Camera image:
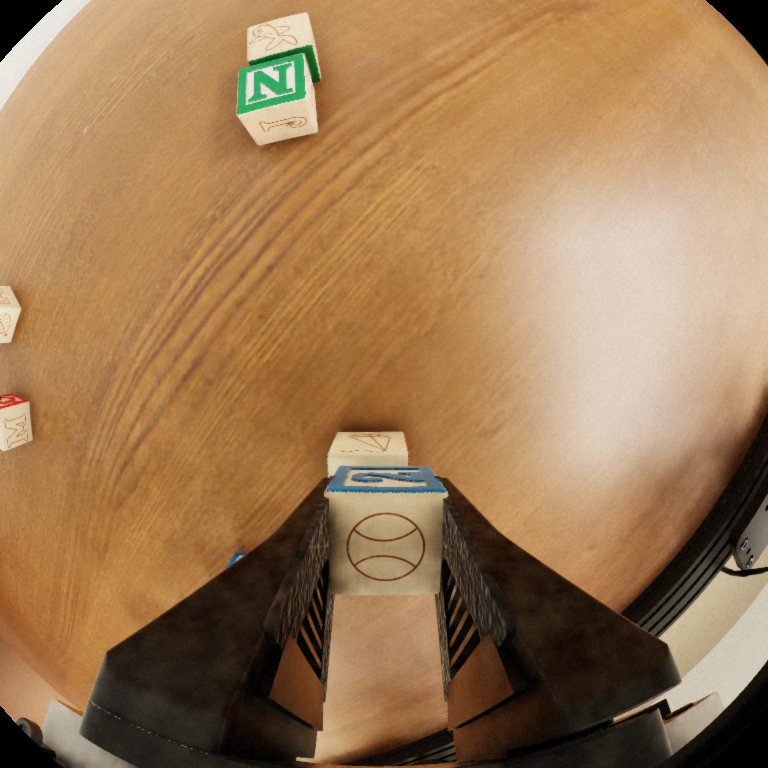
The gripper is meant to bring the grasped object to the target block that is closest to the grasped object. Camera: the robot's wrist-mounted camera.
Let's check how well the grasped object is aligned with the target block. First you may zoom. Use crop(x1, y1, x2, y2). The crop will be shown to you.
crop(290, 370, 510, 590)
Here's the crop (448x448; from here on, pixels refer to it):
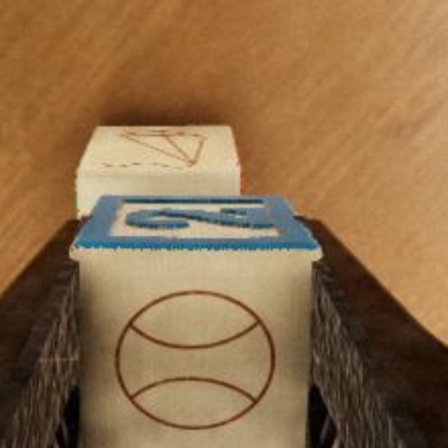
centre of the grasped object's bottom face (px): (191, 283)
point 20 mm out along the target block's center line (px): (155, 306)
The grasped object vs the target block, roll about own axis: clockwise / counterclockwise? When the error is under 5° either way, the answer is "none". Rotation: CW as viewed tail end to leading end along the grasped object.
none
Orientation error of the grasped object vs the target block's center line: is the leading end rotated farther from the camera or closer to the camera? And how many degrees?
farther, 10°
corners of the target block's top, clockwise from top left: (72, 173), (243, 172), (240, 317), (82, 317)
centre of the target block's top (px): (159, 249)
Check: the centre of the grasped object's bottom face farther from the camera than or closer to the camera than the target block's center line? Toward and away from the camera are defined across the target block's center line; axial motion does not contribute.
closer
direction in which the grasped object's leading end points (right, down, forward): [-0.02, 0.03, 1.00]
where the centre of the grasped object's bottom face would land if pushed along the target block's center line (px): (190, 243)
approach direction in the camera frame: [-0.01, -0.15, 0.99]
